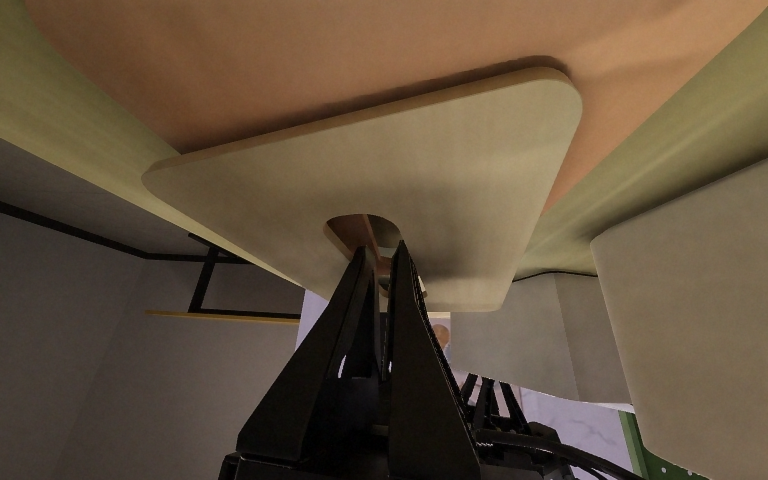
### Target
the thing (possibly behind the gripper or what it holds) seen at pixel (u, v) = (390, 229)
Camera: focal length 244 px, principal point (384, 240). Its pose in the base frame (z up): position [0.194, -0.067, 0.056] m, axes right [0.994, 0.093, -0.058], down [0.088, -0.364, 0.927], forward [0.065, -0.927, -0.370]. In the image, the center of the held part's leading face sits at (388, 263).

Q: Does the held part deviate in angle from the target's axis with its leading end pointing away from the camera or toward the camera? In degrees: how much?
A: away, 8°
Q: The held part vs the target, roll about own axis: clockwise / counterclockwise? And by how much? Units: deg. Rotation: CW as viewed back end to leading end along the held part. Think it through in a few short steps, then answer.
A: Across its leading end, its midline runs from (290, 269) to (516, 255)
Matched to the target, that would run from (279, 260) to (509, 266)
So it's rolled about 12° counterclockwise
So: counterclockwise, 12°
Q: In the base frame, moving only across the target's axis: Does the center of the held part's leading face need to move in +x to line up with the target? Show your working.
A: Move right ≈ 0.1 mm, along [1.00, 0.10, 0.00]
Move away from the camera ≈ -12.2 mm, along [0.10, -1.00, 0.00]
x: 0.1 × 1.0 + -12.2 × 0.1 = -1.1 mm
So: no
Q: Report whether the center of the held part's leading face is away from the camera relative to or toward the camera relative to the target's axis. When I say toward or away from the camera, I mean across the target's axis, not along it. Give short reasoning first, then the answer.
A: Leading end at (388, 263), target at (390, 229)
Gap along the axis ≈ 12.6 mm
Pushed straight on, it lands at (389, 239)
Its miss has a component of 9.8 px away from the camera
Scale that way ≈ 0.8 px/mm
Offset = 9.8 / 0.8 = 12.2 mm
So: away
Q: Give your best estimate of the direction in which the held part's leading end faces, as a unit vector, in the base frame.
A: [0.02, -0.14, -0.99]
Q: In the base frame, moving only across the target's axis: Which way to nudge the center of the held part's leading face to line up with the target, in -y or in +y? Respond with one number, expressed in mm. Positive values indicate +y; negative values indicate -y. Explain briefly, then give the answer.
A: Move right ≈ 0.1 mm, along [1.00, 0.10, 0.00]
Move away from the camera ≈ -12.2 mm, along [0.10, -1.00, 0.00]
y: 0.1 × 0.1 + -12.2 × -1.0 = 12.2 mm
So: 12.2
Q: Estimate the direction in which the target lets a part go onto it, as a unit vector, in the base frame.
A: [0.00, 0.00, -1.00]
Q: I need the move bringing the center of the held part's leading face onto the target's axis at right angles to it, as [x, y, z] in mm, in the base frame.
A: [-1.1, 12.1, 0.0]
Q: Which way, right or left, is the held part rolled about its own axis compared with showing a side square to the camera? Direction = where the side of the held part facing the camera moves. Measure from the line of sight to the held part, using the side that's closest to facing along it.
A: left
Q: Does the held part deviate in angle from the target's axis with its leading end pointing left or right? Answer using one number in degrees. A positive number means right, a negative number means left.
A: 0
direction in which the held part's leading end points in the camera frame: [0.07, -0.87, 0.49]
